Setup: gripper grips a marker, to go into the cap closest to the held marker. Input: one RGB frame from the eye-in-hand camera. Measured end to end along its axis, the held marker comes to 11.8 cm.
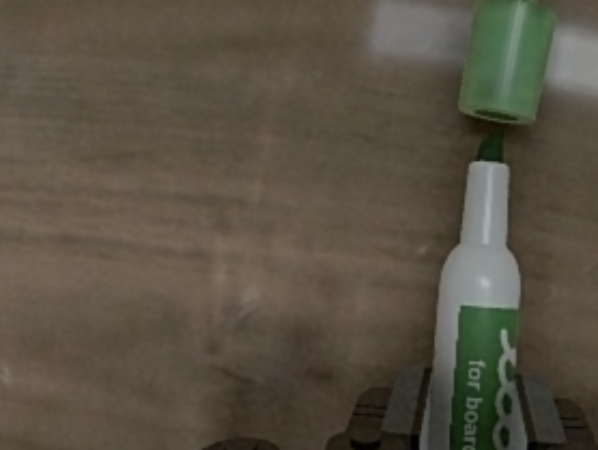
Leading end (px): (495, 132)
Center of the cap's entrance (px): (496, 115)
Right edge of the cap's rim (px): (519, 119)
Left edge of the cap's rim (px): (472, 111)
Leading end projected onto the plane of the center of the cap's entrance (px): (498, 114)
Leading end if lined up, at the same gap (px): (492, 133)
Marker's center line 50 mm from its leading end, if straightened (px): (451, 373)

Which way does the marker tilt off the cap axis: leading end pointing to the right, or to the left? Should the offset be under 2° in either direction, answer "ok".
Left

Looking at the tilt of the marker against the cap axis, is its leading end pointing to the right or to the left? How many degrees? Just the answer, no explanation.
Left, 6°

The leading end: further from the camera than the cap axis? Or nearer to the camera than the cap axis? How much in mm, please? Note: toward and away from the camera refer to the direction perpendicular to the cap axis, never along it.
Hard to tell from this view: probably between 7.0 mm nearer and 5.0 mm further. A closer look or another angle would help.

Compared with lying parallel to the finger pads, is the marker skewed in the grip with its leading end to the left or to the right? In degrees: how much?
0°
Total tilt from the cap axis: 7°
